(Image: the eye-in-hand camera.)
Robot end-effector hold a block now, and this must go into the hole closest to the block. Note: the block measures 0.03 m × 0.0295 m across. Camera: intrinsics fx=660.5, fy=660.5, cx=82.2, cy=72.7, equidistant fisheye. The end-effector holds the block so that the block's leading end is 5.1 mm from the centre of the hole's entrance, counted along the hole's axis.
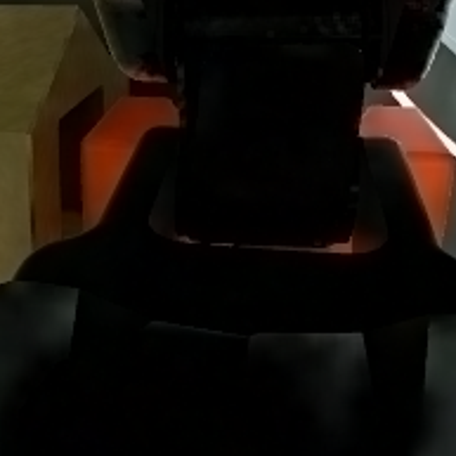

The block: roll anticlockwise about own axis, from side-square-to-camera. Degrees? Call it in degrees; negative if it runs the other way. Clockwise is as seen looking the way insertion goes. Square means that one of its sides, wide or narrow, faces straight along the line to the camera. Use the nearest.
23

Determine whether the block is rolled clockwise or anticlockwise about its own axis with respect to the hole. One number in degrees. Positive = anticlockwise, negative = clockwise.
1

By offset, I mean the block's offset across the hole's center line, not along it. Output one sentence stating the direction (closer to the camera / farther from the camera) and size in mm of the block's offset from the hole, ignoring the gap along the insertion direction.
The block is 4 mm closer to the camera.

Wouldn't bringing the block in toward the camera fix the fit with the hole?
No

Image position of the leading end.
(102, 188)

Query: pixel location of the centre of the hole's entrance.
(84, 173)

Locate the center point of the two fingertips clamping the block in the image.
(267, 213)

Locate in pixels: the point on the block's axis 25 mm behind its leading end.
(234, 197)

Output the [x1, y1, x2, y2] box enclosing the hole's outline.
[57, 83, 104, 276]

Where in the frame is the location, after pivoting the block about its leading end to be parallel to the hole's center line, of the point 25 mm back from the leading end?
(234, 198)

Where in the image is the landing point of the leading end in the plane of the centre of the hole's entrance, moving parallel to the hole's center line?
(77, 186)
